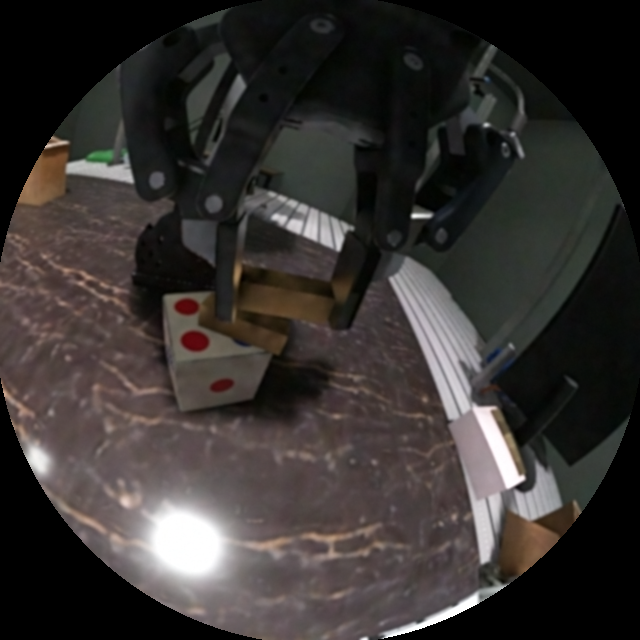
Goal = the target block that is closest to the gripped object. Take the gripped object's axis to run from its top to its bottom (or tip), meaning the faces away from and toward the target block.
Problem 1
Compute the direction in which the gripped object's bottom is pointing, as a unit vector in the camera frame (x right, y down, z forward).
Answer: [-0.26, 0.70, 0.66]
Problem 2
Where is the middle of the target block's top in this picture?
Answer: [246, 313]
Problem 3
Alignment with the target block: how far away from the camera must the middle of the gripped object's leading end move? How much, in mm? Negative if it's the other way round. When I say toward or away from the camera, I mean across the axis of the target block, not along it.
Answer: 4.7
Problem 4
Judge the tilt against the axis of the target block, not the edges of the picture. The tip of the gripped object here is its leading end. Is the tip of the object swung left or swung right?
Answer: It's swung right.
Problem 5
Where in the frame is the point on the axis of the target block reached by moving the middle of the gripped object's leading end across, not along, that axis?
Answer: [253, 290]
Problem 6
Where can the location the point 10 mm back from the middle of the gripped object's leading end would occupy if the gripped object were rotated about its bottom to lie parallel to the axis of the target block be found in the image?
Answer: [289, 289]
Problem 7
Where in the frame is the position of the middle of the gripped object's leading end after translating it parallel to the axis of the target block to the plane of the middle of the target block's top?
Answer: [272, 329]
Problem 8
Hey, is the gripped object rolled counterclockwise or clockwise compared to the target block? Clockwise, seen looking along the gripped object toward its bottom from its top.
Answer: Counterclockwise
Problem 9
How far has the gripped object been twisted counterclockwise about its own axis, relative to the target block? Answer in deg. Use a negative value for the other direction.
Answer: 4
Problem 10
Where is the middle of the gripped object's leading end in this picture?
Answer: [282, 307]
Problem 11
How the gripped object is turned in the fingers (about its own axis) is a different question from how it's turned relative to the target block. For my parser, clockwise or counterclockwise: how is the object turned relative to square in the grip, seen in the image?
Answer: clockwise
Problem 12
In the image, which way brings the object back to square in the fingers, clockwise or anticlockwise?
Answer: anticlockwise
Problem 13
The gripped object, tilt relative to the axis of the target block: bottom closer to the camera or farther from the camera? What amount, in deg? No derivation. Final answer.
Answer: 6 deg farther
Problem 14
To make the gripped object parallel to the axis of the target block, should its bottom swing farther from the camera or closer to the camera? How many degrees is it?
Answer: 6 deg closer
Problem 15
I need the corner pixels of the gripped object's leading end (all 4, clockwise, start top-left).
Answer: [240, 290], [325, 306], [327, 325], [233, 308]
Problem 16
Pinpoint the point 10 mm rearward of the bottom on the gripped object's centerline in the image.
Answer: [285, 290]
